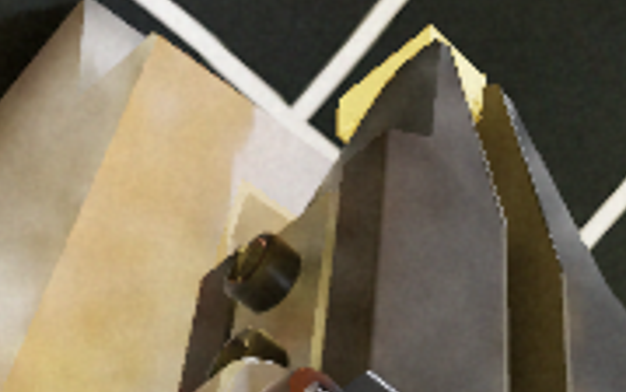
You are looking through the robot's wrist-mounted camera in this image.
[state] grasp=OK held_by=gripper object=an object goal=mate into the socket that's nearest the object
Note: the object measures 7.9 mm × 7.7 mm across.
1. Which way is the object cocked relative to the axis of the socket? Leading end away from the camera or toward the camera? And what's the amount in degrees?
Toward, 18°
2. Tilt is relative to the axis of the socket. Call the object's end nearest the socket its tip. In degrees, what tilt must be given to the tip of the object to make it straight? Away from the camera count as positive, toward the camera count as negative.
+18°
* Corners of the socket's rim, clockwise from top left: [247, 190], [324, 245], [301, 323], [220, 268]
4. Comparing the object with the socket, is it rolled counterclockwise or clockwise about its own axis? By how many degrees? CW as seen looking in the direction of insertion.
Clockwise, 1°
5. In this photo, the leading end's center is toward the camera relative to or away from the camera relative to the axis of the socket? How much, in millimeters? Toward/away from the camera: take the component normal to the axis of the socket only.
Toward, 1 mm
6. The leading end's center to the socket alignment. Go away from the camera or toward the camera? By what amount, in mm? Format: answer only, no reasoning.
Away, 1 mm
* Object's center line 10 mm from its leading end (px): [446, 83]
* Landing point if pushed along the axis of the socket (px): [251, 230]
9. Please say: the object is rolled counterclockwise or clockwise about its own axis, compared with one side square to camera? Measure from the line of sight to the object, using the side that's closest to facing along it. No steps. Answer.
Counterclockwise
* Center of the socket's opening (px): [274, 256]
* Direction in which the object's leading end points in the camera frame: [-0.75, 0.61, 0.24]
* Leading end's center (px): [366, 146]
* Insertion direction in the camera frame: [-0.66, 0.52, 0.54]
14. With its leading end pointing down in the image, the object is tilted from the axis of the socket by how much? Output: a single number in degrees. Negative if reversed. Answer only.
+3
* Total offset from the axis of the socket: 3 mm
